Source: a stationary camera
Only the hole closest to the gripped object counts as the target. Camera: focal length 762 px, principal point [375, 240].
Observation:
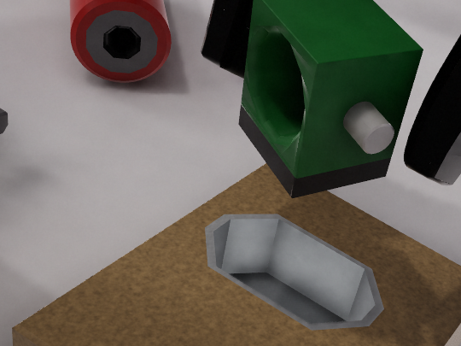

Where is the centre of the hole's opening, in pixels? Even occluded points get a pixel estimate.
[293, 267]

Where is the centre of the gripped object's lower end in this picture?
[311, 151]

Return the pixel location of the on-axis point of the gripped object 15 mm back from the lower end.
[325, 83]

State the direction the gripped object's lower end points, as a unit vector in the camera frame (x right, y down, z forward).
[-0.22, 0.70, 0.68]

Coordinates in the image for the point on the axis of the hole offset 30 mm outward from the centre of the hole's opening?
[324, 149]

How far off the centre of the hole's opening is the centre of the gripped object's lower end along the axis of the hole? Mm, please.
28.3 mm

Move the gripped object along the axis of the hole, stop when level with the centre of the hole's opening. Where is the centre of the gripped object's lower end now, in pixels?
[283, 262]

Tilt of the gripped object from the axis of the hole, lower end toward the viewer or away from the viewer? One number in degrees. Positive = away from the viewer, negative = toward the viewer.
5

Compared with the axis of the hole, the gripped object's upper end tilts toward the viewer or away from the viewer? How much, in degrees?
5° toward

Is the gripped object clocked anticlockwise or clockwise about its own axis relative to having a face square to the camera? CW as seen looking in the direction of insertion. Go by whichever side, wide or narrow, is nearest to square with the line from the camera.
Anticlockwise

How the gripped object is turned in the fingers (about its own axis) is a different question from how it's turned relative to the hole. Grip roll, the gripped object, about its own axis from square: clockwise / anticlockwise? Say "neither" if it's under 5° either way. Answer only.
Clockwise

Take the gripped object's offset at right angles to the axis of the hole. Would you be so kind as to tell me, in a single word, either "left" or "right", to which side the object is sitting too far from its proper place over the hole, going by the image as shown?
left

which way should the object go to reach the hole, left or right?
right

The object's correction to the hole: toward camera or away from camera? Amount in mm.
Toward camera, 0.8 mm.

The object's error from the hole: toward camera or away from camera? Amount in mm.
Away from camera, 0.8 mm.

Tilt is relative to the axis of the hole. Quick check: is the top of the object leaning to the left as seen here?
Yes.

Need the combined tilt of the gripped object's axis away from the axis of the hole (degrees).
5
